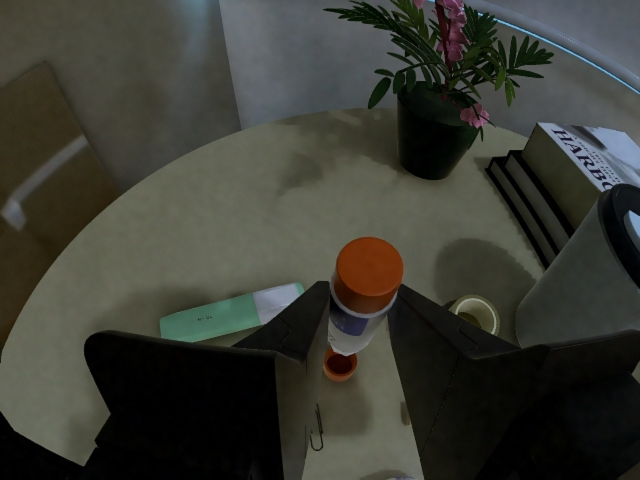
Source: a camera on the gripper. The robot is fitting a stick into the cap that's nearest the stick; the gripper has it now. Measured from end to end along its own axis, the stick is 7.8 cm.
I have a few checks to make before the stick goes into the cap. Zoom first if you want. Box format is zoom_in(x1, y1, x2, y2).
zoom_in(240, 250, 410, 420)
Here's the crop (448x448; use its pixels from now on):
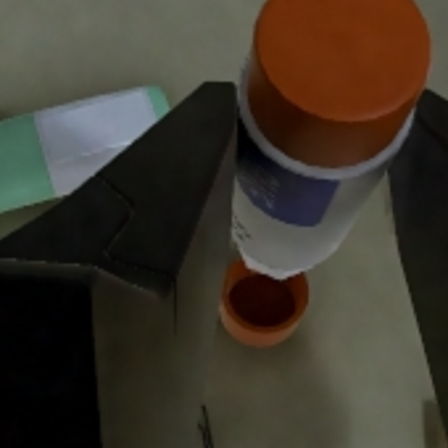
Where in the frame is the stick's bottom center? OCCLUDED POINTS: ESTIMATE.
(279, 235)
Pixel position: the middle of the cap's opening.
(265, 291)
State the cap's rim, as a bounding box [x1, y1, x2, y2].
[227, 255, 302, 327]
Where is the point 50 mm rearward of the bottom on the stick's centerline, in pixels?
(312, 139)
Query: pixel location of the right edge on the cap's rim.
(303, 290)
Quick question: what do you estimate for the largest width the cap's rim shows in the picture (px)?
76 px
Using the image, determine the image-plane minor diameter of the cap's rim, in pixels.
71 px
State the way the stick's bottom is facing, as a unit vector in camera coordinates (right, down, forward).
[-0.01, 0.53, 0.85]
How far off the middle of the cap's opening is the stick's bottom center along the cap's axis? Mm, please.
Unclear when looking along the axis: roughly 36 to 58 mm. A look from the side would help.
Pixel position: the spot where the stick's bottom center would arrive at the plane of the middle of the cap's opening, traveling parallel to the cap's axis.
(260, 304)
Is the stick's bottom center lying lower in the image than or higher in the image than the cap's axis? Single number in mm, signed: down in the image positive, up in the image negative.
+3.3
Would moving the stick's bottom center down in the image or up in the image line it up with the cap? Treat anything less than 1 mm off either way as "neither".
up
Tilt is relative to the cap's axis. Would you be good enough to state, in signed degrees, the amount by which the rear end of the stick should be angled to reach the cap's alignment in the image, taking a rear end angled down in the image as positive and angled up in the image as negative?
-4°
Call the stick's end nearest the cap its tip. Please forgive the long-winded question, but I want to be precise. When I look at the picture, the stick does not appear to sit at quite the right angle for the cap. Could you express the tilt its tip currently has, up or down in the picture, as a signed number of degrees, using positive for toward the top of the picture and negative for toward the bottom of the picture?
+4°
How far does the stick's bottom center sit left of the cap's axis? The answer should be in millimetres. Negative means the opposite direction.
+1.3
